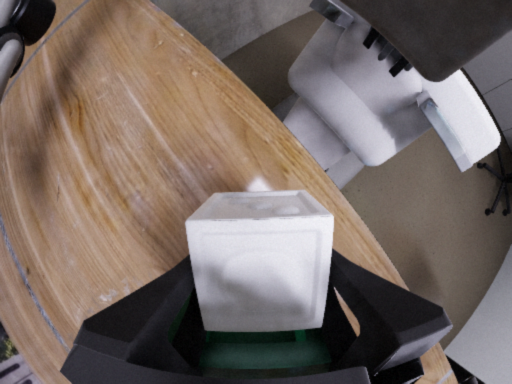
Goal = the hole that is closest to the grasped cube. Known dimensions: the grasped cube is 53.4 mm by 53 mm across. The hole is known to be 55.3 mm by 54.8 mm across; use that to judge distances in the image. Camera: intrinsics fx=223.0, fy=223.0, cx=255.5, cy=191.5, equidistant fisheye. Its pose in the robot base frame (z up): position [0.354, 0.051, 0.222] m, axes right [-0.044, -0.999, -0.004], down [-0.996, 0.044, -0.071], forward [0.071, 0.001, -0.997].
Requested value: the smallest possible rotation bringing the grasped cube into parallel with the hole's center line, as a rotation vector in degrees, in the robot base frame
[0, -8, 0]
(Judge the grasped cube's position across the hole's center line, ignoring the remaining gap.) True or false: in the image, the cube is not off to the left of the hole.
True
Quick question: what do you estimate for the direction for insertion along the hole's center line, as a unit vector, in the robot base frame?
[-0.92, 0.00, -0.38]
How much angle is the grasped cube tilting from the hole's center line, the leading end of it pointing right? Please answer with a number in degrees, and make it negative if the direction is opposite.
-1
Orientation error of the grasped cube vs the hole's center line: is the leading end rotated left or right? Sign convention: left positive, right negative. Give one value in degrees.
1
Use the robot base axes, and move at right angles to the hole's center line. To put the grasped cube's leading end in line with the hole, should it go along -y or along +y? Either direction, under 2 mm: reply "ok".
+y
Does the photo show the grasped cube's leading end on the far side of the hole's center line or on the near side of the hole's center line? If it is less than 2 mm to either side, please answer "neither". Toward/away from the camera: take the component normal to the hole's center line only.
neither
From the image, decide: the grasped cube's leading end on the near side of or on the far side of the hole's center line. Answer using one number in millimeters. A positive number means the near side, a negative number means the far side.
0.7
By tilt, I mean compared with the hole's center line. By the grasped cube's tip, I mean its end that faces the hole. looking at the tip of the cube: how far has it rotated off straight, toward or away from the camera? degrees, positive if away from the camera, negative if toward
-8°
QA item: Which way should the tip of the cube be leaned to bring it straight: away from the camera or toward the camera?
The tip should be leaned 8° away from the camera.
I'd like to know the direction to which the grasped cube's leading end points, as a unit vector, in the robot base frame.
[-0.97, 0.00, -0.25]
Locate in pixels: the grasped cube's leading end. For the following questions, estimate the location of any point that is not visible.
(262, 297)
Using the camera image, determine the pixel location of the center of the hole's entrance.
(249, 302)
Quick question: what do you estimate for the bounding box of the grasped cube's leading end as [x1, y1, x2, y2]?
[204, 270, 322, 331]
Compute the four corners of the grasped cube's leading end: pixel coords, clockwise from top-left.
(221, 273), (303, 270), (322, 328), (204, 331)
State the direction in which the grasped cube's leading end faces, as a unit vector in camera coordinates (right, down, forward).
[0.04, 0.98, 0.18]
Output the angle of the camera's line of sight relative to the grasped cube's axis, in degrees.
52
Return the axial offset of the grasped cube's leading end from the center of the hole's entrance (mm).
3.8
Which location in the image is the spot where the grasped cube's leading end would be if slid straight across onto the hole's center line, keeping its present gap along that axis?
(248, 297)
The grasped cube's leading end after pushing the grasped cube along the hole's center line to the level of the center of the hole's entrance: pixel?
(262, 302)
